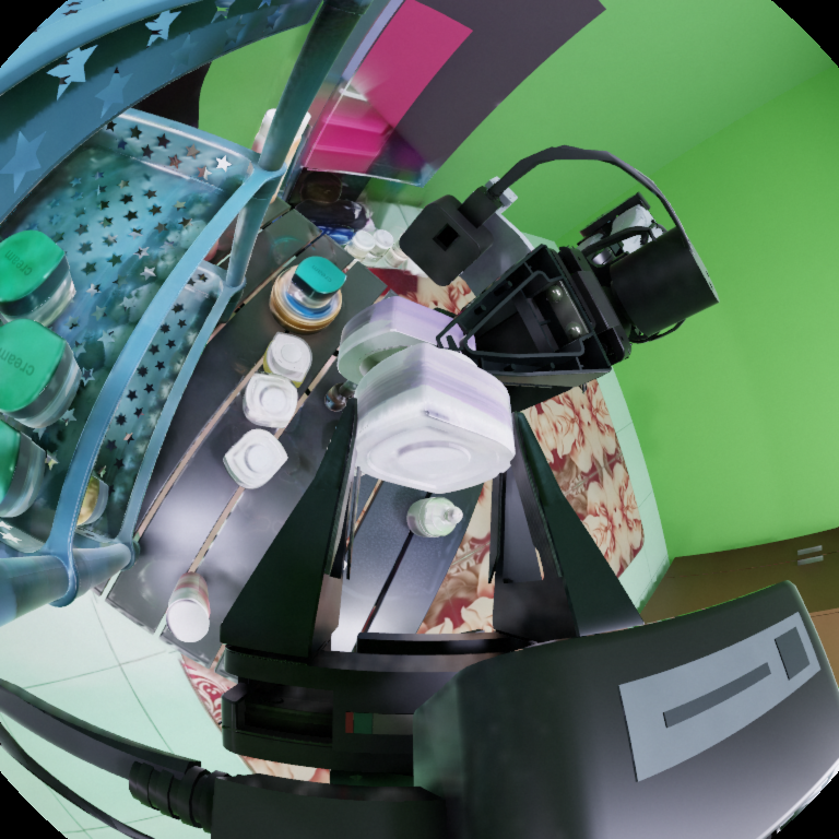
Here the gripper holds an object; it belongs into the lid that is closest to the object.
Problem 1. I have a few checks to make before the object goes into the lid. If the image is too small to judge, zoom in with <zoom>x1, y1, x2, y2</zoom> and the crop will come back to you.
<zoom>310, 260, 570, 520</zoom>
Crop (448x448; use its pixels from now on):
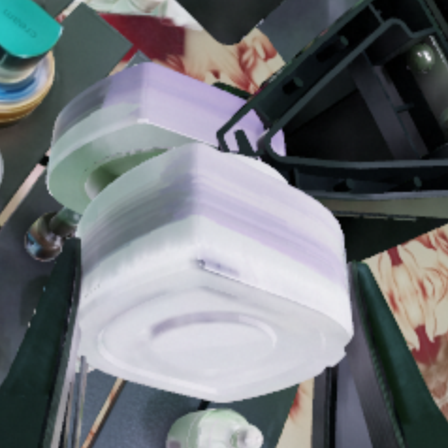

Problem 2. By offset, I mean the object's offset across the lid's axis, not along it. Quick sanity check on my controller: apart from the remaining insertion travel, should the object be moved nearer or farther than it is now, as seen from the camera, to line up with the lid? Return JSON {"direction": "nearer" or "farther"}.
{"direction": "farther"}

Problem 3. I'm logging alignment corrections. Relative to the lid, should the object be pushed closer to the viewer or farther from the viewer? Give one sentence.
It should be pushed farther from the viewer.

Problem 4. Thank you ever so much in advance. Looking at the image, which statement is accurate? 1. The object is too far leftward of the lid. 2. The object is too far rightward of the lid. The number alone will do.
2

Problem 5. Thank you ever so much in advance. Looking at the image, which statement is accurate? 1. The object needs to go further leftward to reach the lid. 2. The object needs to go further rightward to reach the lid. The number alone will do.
1

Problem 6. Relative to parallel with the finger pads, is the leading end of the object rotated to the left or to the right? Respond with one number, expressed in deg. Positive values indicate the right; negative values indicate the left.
-1

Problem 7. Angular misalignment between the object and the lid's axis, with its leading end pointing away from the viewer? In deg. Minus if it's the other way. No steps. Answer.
+13

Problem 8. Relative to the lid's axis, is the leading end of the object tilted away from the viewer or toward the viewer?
away
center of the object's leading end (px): (210, 207)
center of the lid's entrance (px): (167, 192)
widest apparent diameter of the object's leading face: 166 px
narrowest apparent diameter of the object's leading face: 100 px
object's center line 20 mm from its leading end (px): (211, 288)
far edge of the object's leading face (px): (207, 252)
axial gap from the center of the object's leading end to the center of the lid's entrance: 7 mm
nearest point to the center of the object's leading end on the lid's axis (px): (166, 221)
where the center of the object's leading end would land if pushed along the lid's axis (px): (210, 177)
